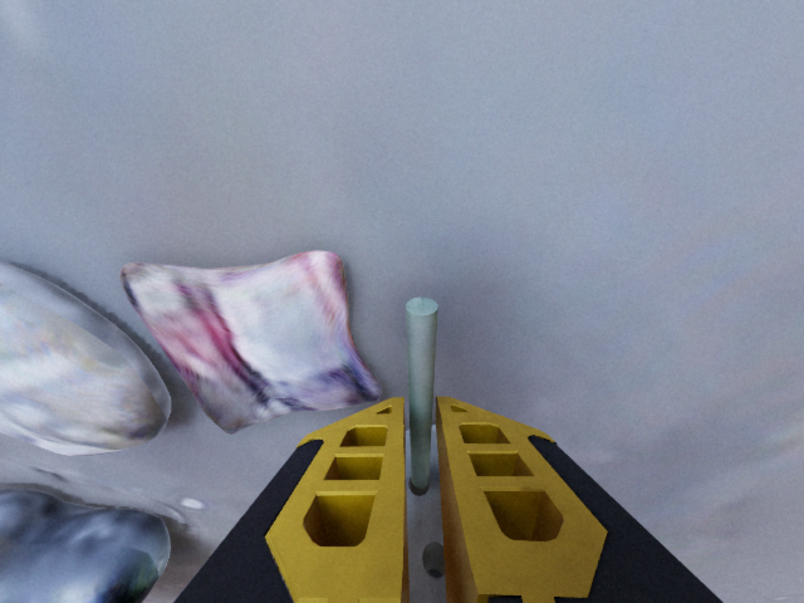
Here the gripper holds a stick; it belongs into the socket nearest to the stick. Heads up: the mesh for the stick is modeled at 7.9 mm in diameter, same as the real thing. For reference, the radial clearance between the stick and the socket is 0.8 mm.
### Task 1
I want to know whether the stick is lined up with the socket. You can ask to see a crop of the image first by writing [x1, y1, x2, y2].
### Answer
[360, 390, 490, 520]
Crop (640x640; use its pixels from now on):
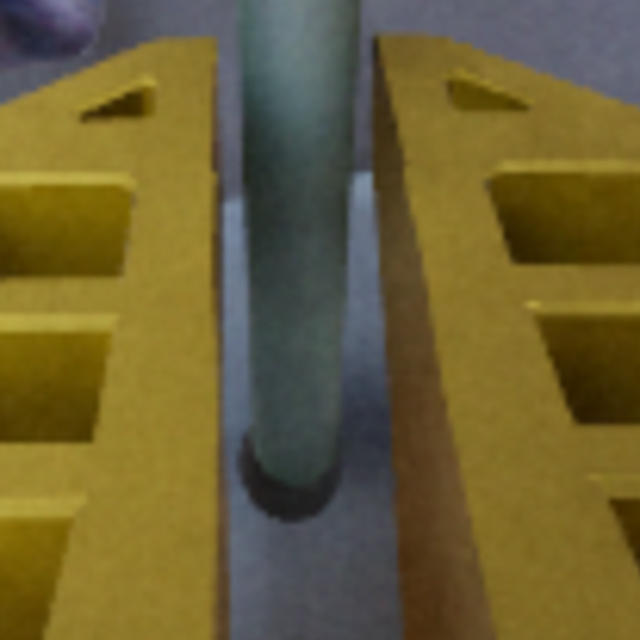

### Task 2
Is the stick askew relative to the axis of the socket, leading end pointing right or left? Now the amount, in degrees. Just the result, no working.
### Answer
left, 1°

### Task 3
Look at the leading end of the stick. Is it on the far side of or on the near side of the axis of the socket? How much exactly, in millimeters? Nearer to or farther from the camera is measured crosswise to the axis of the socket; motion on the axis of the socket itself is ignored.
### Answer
far side, 1.8 mm

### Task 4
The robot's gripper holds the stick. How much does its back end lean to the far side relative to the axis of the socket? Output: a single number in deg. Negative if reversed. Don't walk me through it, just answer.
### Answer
-4

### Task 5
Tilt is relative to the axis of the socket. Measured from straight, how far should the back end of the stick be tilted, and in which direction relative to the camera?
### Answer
4°, away from the camera
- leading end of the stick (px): [294, 435]
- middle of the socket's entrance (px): [290, 461]
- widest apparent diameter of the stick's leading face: 97 px
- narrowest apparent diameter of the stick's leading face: 85 px
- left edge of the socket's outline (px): [237, 462]
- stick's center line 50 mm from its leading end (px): [297, 125]
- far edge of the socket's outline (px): [288, 405]
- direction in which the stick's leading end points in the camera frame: [0.04, 0.83, 0.56]
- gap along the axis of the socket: 0.8 mm
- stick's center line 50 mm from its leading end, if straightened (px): [282, 81]
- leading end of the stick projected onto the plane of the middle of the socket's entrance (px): [295, 440]
